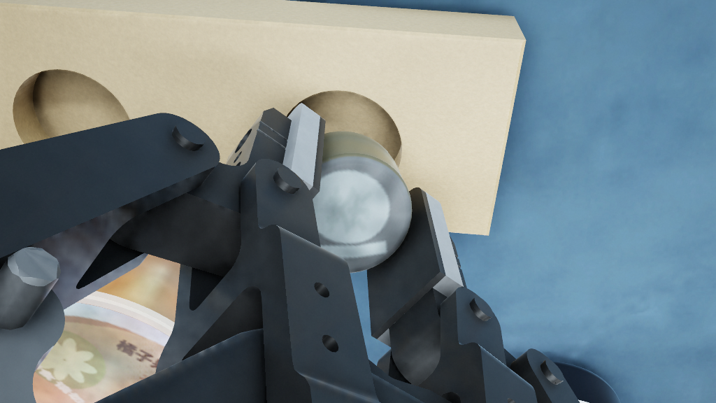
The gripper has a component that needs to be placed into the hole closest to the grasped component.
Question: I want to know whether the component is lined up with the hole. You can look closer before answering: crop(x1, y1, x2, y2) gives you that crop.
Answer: crop(230, 0, 510, 280)
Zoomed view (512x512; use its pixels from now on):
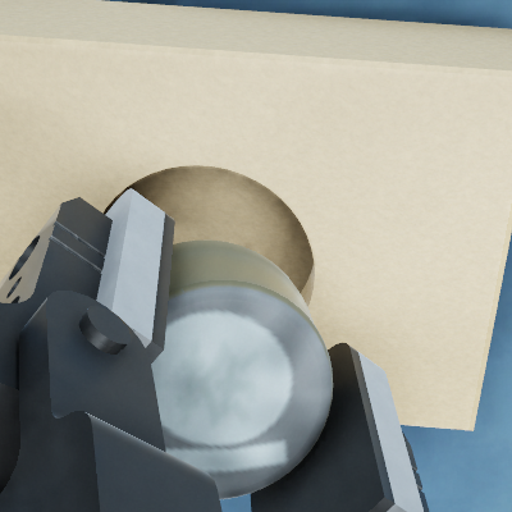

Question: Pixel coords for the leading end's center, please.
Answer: (201, 348)

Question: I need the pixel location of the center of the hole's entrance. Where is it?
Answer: (200, 273)

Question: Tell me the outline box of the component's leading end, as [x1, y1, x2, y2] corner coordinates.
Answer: [88, 239, 310, 449]

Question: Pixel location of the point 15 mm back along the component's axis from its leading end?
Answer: (217, 389)

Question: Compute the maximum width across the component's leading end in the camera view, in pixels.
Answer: 225 px

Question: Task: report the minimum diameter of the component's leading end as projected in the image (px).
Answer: 208 px

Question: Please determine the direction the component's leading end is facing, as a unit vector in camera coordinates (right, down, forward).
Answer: [-0.16, -0.36, 0.92]

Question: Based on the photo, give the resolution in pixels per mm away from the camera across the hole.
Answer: 5.8

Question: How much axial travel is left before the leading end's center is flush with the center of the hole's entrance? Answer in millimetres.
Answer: 21.7 mm

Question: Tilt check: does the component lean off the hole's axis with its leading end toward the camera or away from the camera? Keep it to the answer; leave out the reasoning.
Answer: away

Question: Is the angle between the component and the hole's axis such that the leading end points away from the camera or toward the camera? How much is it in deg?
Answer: away, 12.7 deg
